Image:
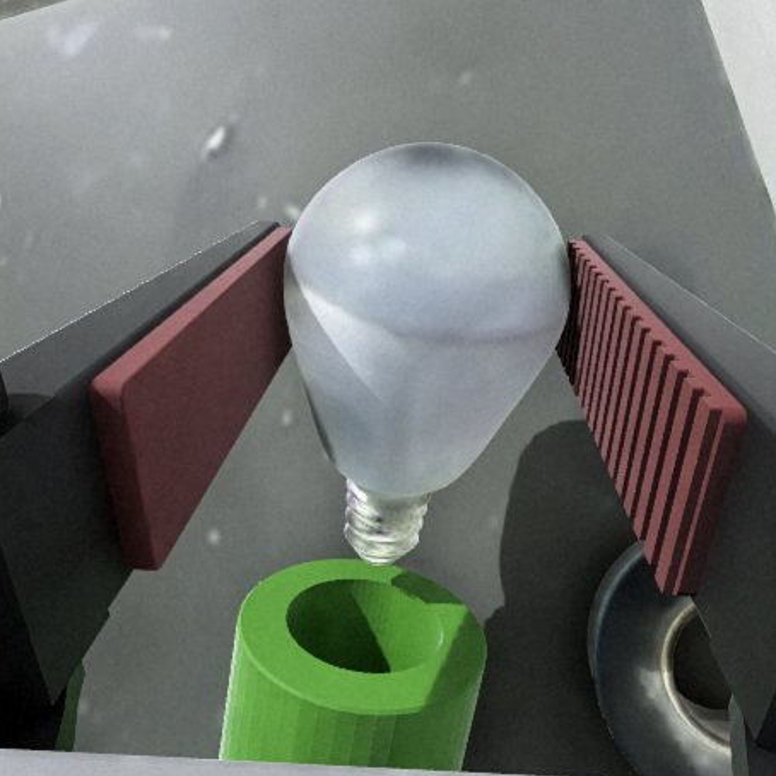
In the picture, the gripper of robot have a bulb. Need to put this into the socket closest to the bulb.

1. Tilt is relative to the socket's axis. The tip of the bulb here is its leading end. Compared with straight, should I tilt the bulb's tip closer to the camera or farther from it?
Closer to the camera.
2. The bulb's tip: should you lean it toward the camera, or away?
toward
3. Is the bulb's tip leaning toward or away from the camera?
It's leaning away from the camera.
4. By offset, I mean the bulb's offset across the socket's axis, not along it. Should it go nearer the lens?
Yes
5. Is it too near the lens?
No
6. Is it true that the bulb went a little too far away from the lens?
Yes
